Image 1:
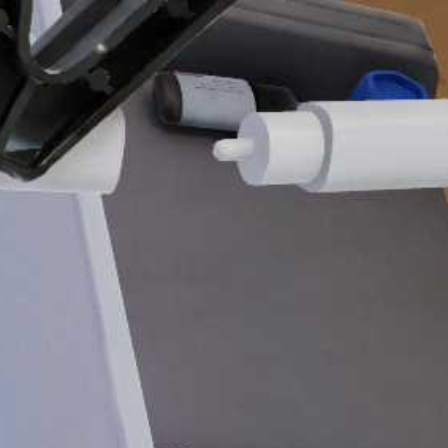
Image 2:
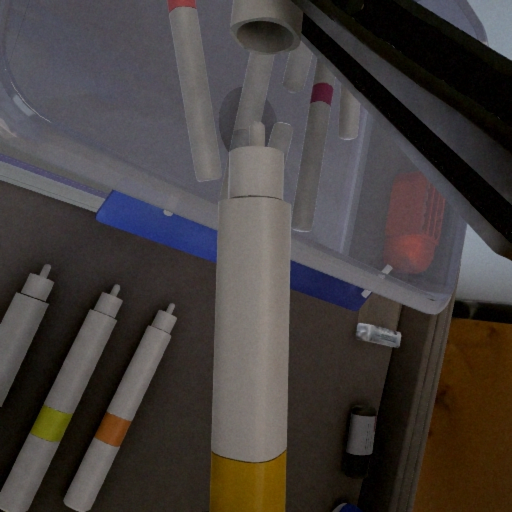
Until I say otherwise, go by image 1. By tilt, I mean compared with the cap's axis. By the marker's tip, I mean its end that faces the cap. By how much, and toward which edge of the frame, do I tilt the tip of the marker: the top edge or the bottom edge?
4° toward the top edge
